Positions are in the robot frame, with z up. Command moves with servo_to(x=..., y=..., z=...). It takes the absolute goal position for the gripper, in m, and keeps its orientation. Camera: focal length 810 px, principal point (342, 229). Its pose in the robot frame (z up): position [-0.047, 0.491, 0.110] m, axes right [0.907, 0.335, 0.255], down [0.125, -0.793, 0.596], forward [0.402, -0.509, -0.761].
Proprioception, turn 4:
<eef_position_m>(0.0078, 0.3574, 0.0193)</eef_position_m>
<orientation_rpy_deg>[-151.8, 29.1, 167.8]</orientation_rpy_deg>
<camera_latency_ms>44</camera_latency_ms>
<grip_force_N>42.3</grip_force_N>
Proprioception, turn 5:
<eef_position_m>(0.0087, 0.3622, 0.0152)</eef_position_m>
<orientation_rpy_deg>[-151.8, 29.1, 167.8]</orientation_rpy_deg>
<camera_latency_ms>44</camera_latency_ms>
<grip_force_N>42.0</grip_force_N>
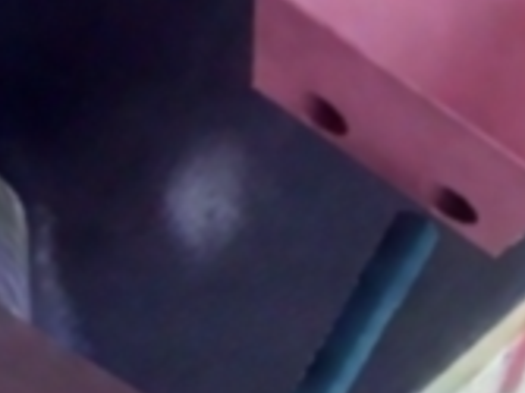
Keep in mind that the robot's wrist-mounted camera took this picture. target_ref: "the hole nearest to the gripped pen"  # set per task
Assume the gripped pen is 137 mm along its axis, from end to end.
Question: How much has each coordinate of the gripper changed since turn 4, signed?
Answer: (0.0009, 0.0048, -0.0041)
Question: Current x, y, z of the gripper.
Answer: (0.0087, 0.3622, 0.0152)
